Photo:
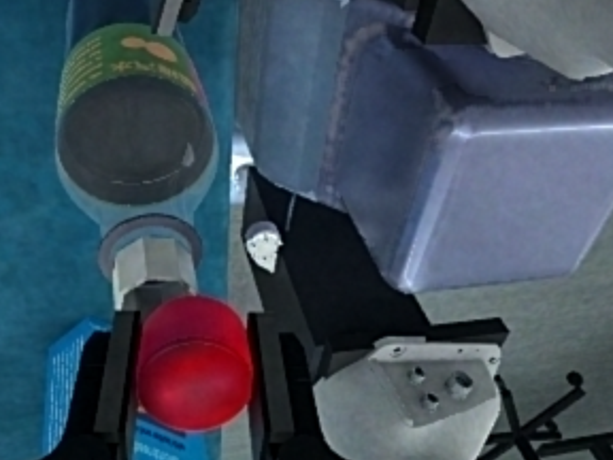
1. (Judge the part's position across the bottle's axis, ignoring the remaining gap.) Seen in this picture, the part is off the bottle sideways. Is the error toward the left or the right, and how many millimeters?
Toward the right, 8.6 mm
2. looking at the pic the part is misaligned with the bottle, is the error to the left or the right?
to the right
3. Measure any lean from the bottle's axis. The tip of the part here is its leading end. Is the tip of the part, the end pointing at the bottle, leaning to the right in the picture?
Yes
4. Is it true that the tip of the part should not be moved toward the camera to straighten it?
No
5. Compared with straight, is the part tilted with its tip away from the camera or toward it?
It's tilted with its tip away from the camera.
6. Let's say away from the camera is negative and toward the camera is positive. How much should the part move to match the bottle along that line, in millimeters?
+5.3 mm
